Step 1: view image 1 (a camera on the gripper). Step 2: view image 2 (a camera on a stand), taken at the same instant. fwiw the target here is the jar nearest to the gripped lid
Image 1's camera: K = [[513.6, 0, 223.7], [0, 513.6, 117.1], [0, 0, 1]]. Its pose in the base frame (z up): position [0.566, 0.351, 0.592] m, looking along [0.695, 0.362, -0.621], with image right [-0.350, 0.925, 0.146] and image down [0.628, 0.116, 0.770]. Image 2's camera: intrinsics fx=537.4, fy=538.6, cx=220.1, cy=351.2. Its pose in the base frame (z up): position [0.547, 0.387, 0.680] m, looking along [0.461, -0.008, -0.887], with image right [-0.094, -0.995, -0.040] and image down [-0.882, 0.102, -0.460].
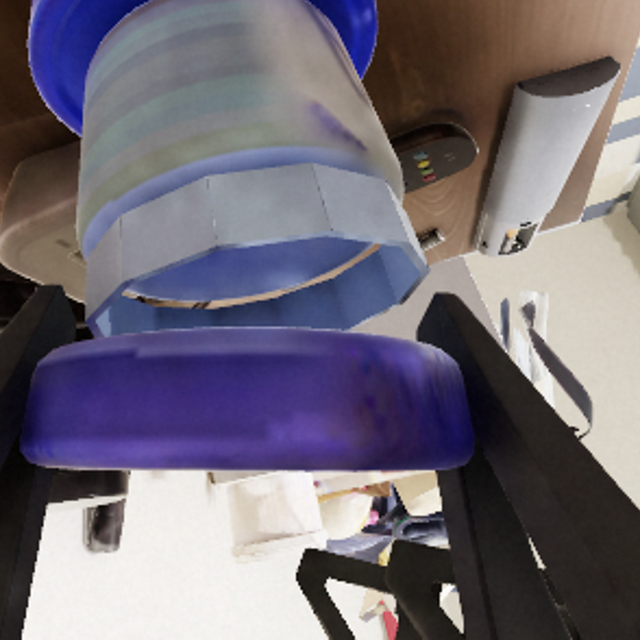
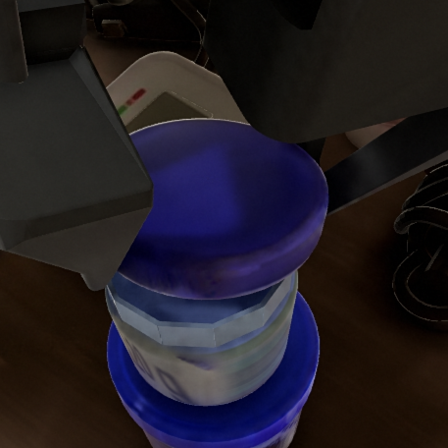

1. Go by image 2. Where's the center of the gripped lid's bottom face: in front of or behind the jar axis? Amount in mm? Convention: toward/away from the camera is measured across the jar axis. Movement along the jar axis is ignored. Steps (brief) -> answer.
Image 2: leading end at (204, 222), jar at (195, 243)
Image 1: leading end at (247, 357), jar at (260, 311)
Let g be the gap along the axis, d the offset away from image 2's camera, and s the offset to the right in image 2
s ≈ 3.0 mm
In image 2 it looks 4.9 mm out along the axis: 0.63 g + 0.78 d - 0.01 s = 4.9
In image 1 it looks 6.0 mm out along the axis: 0.95 g + 0.27 d - 0.13 s = 6.0
Solving: g = 6.4 mm, d = 1.2 mm
So: 1.2 mm behind

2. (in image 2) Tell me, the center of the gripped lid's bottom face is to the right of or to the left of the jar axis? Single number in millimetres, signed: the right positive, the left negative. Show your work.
Leading end at (204, 222), jar at (195, 243)
Gap along the axis ≈ 6.4 mm
Pushed straight on, it lands at (206, 238)
Its miss has a component of 11.0 px to the right
Scale that way ≈ 3.7 px/mm
Offset = 11.0 / 3.7 = 3.0 mm
So: 3.0

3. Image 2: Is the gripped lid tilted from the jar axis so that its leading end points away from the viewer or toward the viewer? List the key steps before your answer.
Leading end at (204, 222)
10 mm back along its center line: (206, 189)
If it were straight, that would be at (202, 194)
The difference has a component of 5.3 px away from the viewer
At about 3.07 px/mm, that's 5.3 / 3.07 = 1.7 mm
Its rear end leans asin(1.7 / 10) = 10° that way, so its leading end points toward the viewer
So: Toward
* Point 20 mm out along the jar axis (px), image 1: (288, 460)
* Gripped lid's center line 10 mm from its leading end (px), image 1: (247, 434)
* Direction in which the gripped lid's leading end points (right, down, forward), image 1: [0.02, -0.85, 0.53]
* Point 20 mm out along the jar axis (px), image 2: (189, 189)
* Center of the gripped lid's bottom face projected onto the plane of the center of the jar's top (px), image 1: (240, 314)

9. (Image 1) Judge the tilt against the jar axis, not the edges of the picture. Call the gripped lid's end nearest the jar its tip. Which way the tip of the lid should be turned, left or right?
It should be turned to the left.

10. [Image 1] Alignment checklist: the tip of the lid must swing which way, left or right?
left
